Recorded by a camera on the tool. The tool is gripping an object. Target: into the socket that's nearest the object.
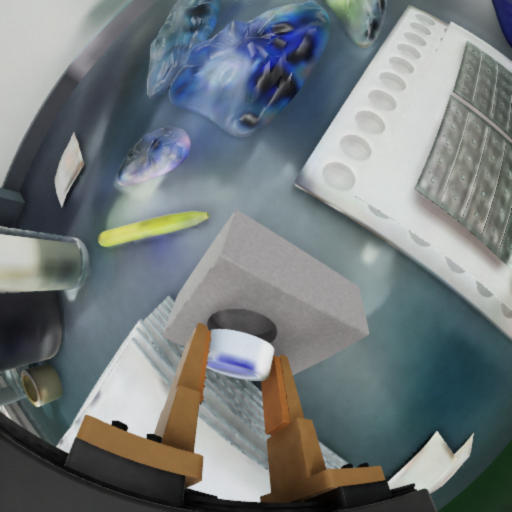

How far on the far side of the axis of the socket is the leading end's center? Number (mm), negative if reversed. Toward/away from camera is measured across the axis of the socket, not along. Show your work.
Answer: Leading end at [240, 343], socket at [241, 330]
Gap along the axis ≈ 6.9 mm
Pushed straight in, it lands at [242, 331]
Its miss has a component of 0.4 px farther from the camera
Scale that way ≈ 1.16 px/mm
Offset = 0.4 / 1.16 = 0.3 mm
=> +0.3
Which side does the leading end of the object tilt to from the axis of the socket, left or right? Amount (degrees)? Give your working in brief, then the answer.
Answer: Leading end at [240, 343]
10 mm back along its center line: [234, 364]
If it were straight, that would be at [237, 363]
The difference has a component of 2.2 px left
At about 2.33 px/mm, that's 2.2 / 2.33 = 0.9 mm
Its back end leans asin(0.9 / 10) = 5° that way, so its leading end points right
=> Right, 5°
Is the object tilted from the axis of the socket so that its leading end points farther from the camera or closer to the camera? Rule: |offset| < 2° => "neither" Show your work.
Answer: Leading end at [240, 343]
10 mm back along its center line: [234, 364]
If it were straight, that would be at [237, 363]
The difference has a component of 2.2 px farther from the camera
At about 0.97 px/mm, that's 2.2 / 0.97 = 2.3 mm
Its back end leans asin(2.3 / 10) = 13° that way, so its leading end points closer to the camera
=> Closer
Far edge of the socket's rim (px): [239, 347]
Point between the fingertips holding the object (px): [238, 352]
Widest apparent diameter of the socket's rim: 71 px
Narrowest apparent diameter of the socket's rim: 38 px
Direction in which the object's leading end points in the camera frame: [0.22, -0.77, 0.60]
